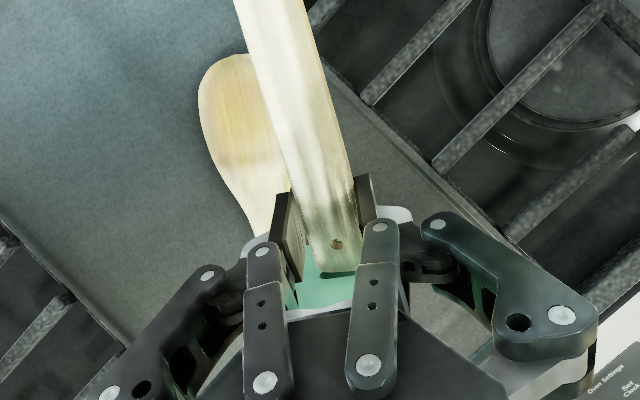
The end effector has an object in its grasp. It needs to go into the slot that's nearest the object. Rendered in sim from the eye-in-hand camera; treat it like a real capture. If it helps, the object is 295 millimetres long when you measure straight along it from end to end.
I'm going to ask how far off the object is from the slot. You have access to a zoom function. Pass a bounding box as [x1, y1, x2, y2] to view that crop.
[150, 50, 410, 310]
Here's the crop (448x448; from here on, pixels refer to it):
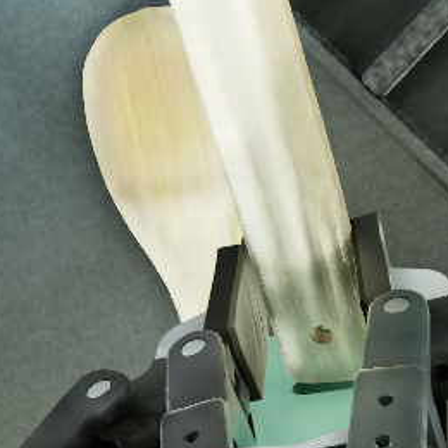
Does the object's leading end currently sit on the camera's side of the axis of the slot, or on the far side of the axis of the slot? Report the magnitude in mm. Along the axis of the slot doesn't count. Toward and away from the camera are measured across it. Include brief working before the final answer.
Leading end at (335, 374), slot at (339, 382)
Gap along the axis ≈ 1.8 mm
Pushed straight in, it lands at (337, 379)
Its miss has a component of 3.1 px away from the camera
Scale that way ≈ 1.99 px/mm
Offset = 3.1 / 1.99 = 1.6 mm
Answer: far side, 1.6 mm
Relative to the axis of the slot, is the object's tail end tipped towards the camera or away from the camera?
towards
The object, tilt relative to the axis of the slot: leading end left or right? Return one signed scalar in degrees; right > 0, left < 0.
-1
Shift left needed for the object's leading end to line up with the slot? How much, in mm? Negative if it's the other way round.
-0.2
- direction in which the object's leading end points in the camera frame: [0.24, 0.76, 0.61]
